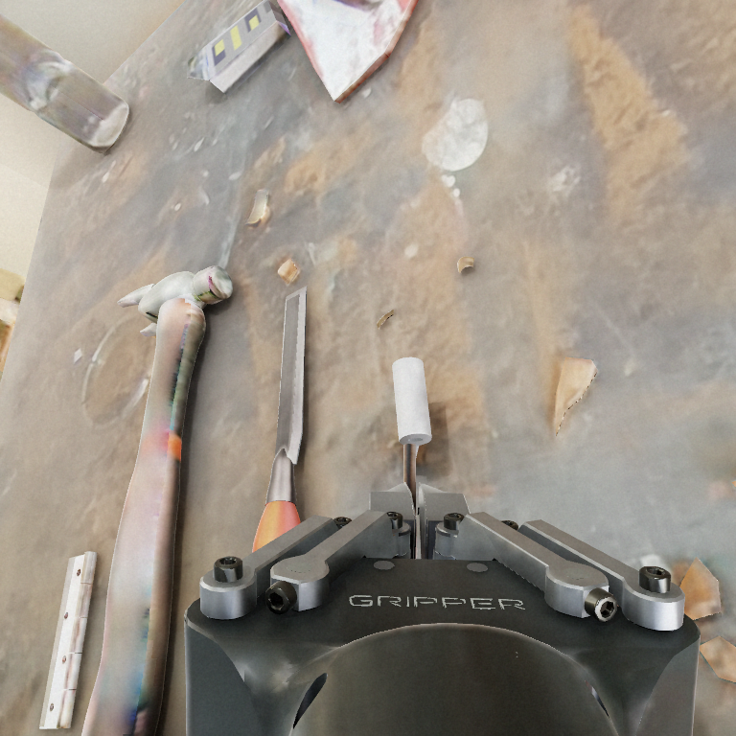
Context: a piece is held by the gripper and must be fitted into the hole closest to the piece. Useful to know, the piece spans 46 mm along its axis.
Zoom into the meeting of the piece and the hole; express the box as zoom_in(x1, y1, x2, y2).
zoom_in(360, 400, 460, 500)
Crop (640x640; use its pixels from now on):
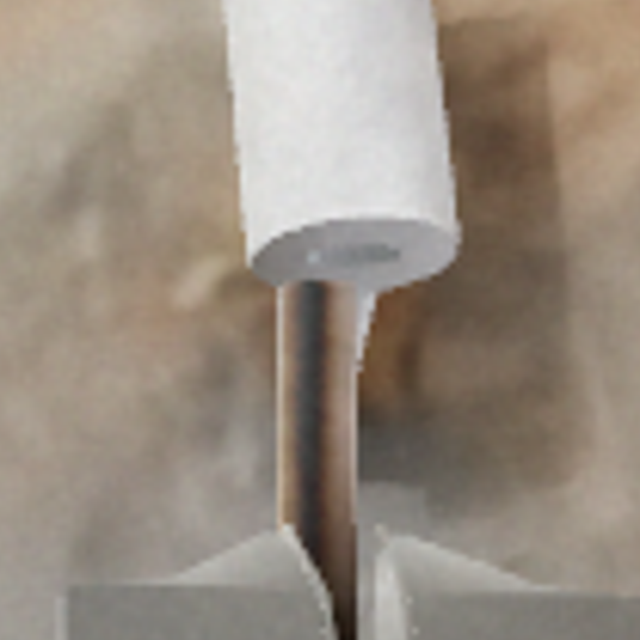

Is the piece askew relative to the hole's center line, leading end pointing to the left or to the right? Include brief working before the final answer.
Leading end at [316, 285]
10 mm back along its center line: [319, 447]
If it were straight, that would be at [332, 447]
The difference has a component of 13.3 px to the left
At about 17.6 px/mm, that's 13.3 / 17.6 = 0.8 mm
Its back end leans asin(0.8 / 10) = 5° that way, so its leading end points to the right
Answer: right

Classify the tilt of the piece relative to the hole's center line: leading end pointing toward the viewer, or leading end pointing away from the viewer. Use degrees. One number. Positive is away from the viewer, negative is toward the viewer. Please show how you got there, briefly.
If it were straight, the piece would be seen about 69° from end-on
It's seen about 68° from end-on
Its back end leans 69 - 68 = 1° toward the viewer, so its leading end points away from the viewer
Answer: 1

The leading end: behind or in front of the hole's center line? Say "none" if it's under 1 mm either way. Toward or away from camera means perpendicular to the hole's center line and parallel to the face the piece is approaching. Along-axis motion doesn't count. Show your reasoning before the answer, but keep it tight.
Leading end at [316, 285], hole at [354, 256]
Gap along the axis ≈ 3.5 mm
Pushed straight in, it lands at [311, 229]
Its miss has a component of 30.9 px toward the viewer
Scale that way ≈ 6.33 px/mm
Offset = 30.9 / 6.33 = 4.9 mm
Answer: in front
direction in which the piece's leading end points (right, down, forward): [0.02, -0.88, 0.48]
